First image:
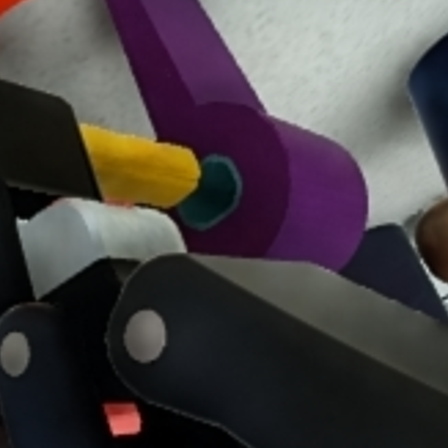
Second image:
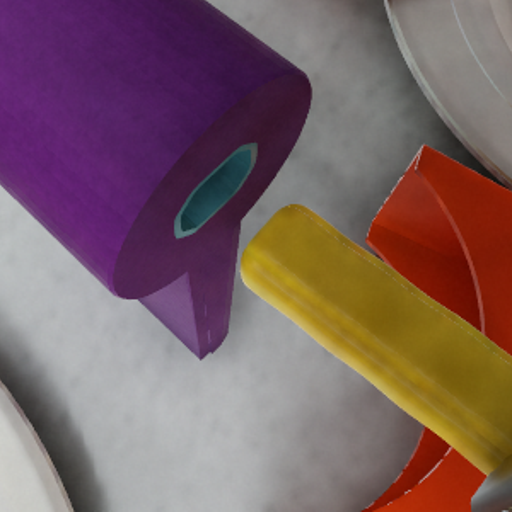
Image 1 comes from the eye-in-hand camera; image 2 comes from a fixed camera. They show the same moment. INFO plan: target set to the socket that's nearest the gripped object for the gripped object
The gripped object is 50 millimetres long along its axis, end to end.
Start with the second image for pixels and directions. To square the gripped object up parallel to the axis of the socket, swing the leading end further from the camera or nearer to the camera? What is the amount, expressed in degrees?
Further, 1.2 deg
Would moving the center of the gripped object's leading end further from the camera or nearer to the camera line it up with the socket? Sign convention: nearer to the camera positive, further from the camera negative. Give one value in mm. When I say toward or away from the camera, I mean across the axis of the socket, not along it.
2.2
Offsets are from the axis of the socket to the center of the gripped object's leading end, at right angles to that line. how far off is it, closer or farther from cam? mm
farther, 2.2 mm
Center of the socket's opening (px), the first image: (207, 192)
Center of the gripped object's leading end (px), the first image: (180, 178)
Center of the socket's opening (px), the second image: (216, 190)
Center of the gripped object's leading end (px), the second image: (261, 235)
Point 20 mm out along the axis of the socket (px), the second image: (334, 290)
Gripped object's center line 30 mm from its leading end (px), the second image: (461, 385)
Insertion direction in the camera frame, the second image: [-0.67, -0.59, 0.45]
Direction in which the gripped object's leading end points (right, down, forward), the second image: [-0.72, -0.55, 0.43]
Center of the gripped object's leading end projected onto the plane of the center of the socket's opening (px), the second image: (217, 197)
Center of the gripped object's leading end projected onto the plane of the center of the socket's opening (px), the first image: (203, 184)
